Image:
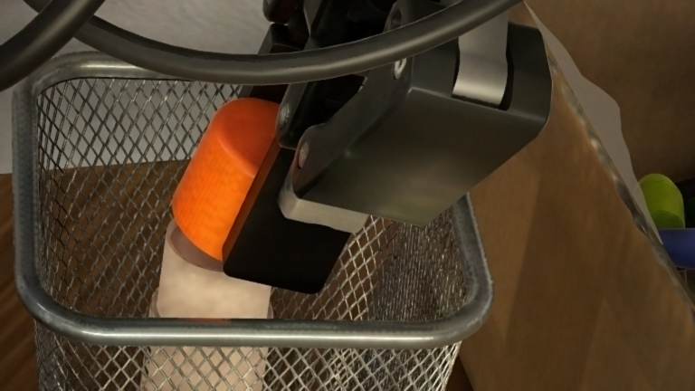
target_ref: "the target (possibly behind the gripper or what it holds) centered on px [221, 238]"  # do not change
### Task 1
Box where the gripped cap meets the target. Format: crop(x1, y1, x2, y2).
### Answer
crop(110, 110, 380, 380)
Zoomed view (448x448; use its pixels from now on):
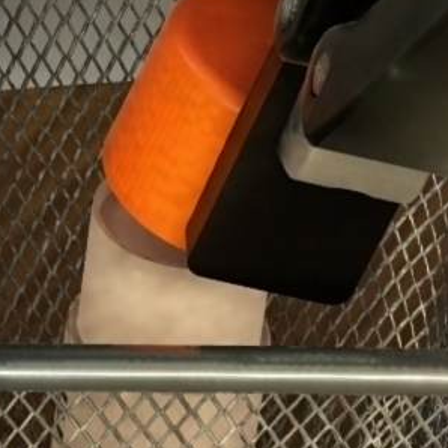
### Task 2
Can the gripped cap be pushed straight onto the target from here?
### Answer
No. Tilt the gripped cap's rear end 15 degrees to the left and 4 degrees further from the camera, pivoting on its lower end. Move the gripped cap 1.9 mm to the left and 1.3 mm further from the camera. Then push it straight on.
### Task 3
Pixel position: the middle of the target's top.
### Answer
(185, 212)
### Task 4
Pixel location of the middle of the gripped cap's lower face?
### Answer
(203, 186)
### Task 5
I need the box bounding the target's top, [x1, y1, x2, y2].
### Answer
[92, 157, 276, 268]
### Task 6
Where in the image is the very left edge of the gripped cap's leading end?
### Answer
(101, 150)
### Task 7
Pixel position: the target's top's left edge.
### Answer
(92, 199)
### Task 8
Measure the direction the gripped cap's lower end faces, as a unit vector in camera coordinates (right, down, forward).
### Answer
[-0.39, 0.71, 0.59]
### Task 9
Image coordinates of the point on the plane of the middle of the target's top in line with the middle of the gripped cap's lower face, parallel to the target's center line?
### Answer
(199, 219)
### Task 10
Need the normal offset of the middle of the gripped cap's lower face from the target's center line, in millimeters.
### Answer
2.3 mm
